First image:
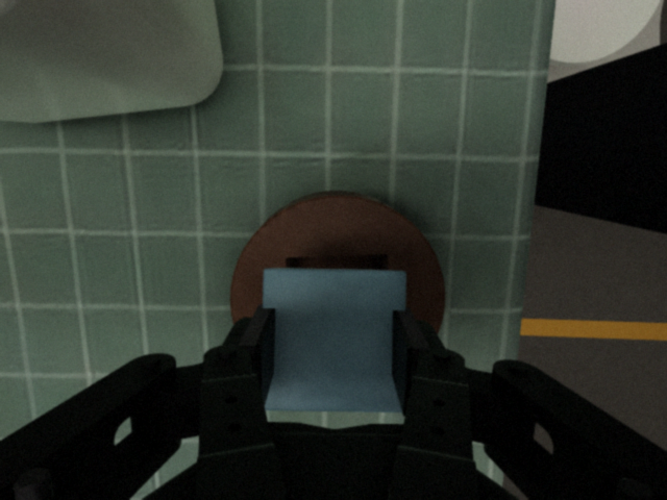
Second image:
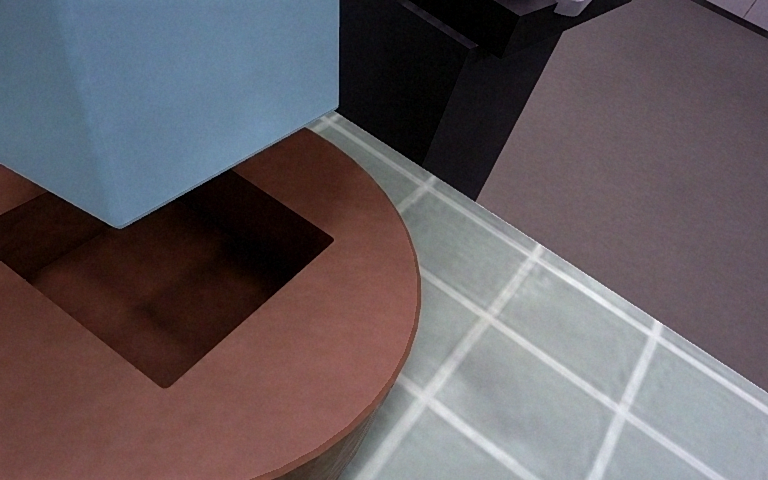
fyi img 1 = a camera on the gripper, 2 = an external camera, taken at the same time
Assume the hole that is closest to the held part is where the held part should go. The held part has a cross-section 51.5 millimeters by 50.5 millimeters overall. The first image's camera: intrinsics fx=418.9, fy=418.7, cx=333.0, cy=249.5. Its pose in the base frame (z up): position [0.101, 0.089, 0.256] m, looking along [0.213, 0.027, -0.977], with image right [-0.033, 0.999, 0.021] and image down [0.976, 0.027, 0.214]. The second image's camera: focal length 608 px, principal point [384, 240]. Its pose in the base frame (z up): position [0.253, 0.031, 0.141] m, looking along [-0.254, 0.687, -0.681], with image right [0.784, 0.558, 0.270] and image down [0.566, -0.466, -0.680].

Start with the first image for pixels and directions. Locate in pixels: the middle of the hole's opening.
[338, 303]
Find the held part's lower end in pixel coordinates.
[332, 321]
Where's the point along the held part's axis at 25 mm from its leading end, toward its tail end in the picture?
[333, 329]
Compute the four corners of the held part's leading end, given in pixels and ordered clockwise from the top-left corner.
[280, 267], [386, 269], [385, 375], [277, 374]
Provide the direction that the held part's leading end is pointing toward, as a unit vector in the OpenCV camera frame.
[-0.01, 0.04, 1.00]
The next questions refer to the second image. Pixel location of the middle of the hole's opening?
[169, 236]
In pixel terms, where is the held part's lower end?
[148, 117]
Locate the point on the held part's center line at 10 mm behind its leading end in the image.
[137, 65]
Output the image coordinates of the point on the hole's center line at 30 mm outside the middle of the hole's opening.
[173, 129]
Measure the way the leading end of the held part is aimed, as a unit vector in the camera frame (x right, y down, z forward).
[-0.05, 0.79, 0.61]
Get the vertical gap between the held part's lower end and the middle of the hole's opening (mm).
32.7
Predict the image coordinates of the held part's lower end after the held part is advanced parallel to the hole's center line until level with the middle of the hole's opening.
[147, 237]
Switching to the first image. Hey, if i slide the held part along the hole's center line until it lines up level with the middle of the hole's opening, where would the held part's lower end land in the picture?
[331, 299]
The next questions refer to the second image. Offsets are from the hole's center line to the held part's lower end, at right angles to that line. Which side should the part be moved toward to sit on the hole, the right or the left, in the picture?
right
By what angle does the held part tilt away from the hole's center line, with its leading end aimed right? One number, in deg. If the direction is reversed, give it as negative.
10
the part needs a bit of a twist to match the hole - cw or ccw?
ccw
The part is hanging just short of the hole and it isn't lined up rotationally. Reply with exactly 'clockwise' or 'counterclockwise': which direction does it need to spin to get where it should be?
counterclockwise
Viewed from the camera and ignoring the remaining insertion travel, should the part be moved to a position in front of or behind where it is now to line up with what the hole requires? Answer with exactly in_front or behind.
behind
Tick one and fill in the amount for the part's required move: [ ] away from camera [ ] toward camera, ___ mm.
Away from camera, 0.6 mm
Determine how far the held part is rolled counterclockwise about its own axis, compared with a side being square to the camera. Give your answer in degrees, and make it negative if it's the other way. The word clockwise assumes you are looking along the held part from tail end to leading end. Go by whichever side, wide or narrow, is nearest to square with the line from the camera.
35
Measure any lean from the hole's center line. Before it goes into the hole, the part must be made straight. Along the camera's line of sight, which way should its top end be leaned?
Toward the camera
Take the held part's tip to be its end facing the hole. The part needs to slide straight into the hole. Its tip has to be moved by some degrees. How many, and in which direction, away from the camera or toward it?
10 degrees, away from the camera.
